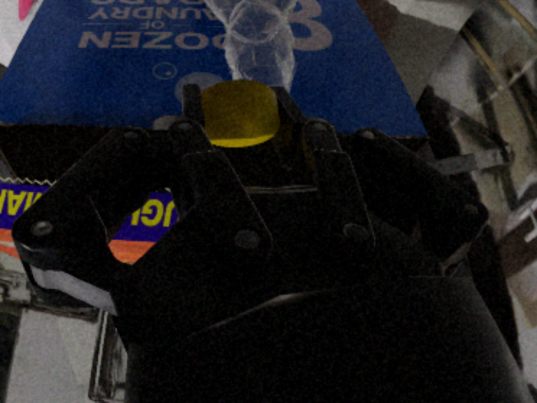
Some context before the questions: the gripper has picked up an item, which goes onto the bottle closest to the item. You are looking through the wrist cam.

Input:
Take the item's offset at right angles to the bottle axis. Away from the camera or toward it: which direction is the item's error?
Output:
Toward the camera.

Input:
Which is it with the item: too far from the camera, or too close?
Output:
Too close to the camera, 12.5 mm.

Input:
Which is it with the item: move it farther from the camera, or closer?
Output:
Move it farther from the camera, 12.5 mm.

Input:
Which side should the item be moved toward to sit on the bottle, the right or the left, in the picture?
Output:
right

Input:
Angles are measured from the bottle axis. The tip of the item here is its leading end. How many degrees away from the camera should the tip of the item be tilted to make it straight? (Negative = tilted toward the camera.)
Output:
14°

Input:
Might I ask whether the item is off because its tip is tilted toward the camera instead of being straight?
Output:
Yes
